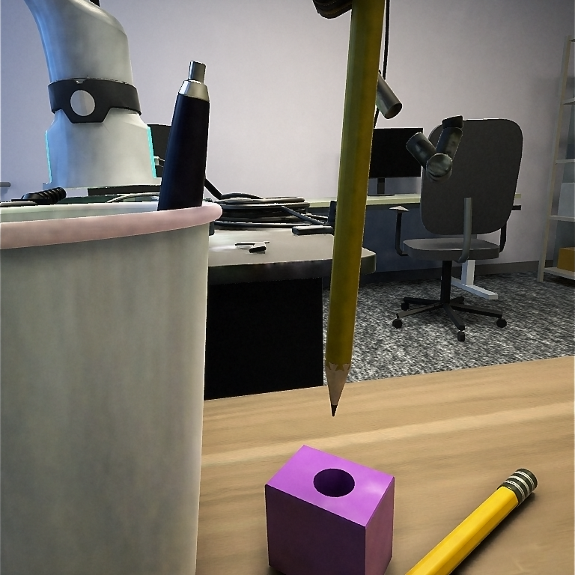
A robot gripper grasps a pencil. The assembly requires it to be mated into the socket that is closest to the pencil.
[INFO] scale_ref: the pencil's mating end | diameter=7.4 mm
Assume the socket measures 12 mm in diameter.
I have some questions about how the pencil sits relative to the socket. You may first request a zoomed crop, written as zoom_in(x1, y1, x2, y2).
zoom_in(240, 250, 500, 510)
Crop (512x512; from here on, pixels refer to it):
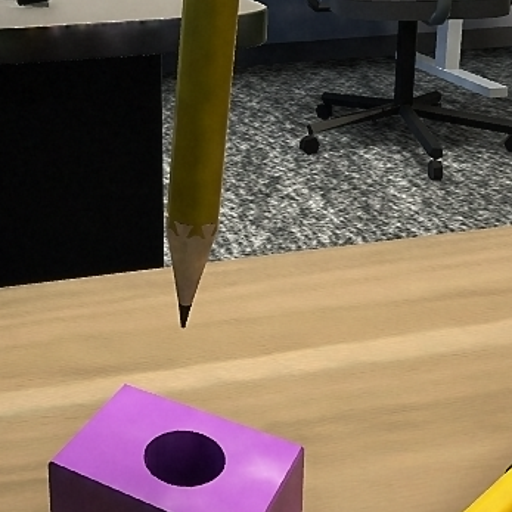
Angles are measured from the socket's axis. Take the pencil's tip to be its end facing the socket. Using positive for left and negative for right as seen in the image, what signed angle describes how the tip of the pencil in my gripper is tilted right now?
5°
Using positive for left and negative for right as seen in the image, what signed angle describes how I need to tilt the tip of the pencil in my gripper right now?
-5°
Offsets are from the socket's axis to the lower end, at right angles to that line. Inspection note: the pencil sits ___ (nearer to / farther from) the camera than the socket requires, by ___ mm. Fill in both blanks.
Farther from, 3 mm
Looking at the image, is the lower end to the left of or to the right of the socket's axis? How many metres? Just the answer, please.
0.000 m
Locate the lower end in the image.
(183, 326)
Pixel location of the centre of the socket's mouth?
(184, 457)
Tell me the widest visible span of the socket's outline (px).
82
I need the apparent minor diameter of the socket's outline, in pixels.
56
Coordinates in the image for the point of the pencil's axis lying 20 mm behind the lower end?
(194, 198)
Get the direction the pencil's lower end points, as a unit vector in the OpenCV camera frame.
[-0.05, 0.97, 0.25]
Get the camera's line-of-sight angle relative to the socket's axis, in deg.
51
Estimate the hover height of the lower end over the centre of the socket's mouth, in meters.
0.020
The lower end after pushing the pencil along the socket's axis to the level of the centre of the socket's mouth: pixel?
(183, 444)
